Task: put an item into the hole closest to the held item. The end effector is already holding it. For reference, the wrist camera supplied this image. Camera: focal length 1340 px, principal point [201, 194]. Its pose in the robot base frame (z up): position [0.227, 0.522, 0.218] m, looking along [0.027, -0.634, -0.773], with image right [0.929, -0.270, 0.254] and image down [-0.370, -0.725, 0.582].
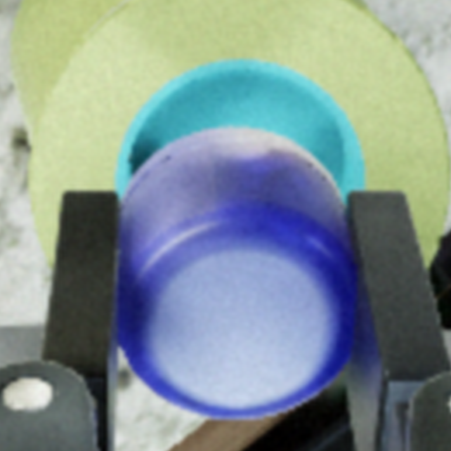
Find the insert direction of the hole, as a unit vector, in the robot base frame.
[0.10, -0.46, -0.88]

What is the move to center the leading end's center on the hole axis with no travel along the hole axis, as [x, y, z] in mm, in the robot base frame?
[2.2, -0.3, 0.4]

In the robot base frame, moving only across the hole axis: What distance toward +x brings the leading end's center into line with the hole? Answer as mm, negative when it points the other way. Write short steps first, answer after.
Move to the right ≈ 2.3 mm, along [0.93, -0.27, 0.25]
Move toward the bottom of the picture ≈ -0.3 mm, along [-0.35, -0.85, 0.40]
x: 2.3 × 0.93 + -0.3 × -0.35 = 2.2 mm
Final answer: 2.2

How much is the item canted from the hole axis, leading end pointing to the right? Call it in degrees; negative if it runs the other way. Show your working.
Leading end at [230, 232]
20 mm back along its center line: [238, 311]
If it were straight, that would be at [235, 274]
The difference has a component of 3.7 px to the right
At about 8.44 px/mm, that's 3.7 / 8.44 = 0.4 mm
Its back end leans asin(0.4 / 20) = 1° that way, so its leading end points to the left
Final answer: -1

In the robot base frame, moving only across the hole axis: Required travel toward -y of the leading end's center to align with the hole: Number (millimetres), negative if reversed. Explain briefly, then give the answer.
Move to the right ≈ 2.3 mm, along [0.93, -0.27, 0.25]
Move toward the bottom of the picture ≈ -0.3 mm, along [-0.35, -0.85, 0.40]
y: 2.3 × -0.27 + -0.3 × -0.85 = -0.4 mm
Final answer: 0.4

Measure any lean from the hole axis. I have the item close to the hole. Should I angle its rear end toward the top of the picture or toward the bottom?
Top

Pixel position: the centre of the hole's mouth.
[240, 183]

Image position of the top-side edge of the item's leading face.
[232, 125]

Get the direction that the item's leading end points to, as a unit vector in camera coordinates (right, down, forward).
[-0.03, -0.44, 0.90]

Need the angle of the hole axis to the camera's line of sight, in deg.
12

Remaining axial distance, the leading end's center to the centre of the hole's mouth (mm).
Unclear when looking along the axis: probably 11 to 32 mm. A side view would settle it.

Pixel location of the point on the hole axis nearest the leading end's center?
[248, 230]

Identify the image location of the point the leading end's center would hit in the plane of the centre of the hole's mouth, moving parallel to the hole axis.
[225, 186]
